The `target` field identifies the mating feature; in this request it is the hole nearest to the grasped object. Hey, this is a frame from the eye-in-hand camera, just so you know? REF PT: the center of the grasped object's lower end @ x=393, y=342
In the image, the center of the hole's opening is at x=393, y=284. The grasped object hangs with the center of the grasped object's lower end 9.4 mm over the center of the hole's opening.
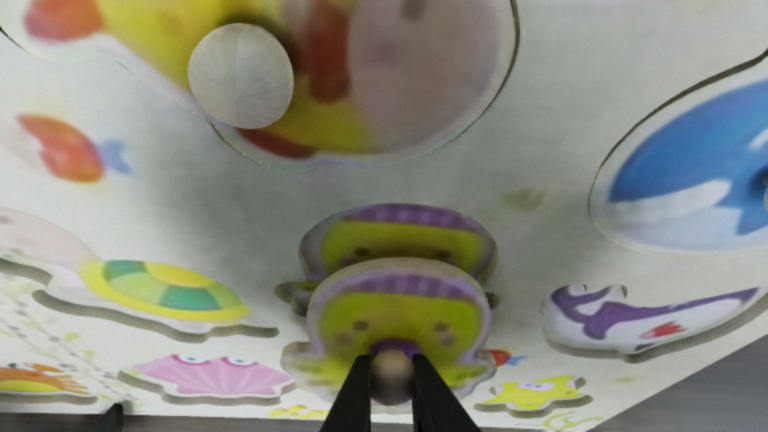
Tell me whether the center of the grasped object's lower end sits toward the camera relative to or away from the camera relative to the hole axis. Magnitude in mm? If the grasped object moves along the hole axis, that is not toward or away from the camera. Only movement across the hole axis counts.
14.0 mm away

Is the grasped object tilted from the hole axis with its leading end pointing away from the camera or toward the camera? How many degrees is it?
13° away

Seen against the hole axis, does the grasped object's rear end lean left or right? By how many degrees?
1° right
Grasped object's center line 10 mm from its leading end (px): x=395, y=375
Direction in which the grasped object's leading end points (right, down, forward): [-0.03, -0.57, 0.82]
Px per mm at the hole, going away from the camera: 2.1
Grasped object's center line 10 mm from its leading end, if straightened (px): x=394, y=379
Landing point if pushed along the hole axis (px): x=392, y=311
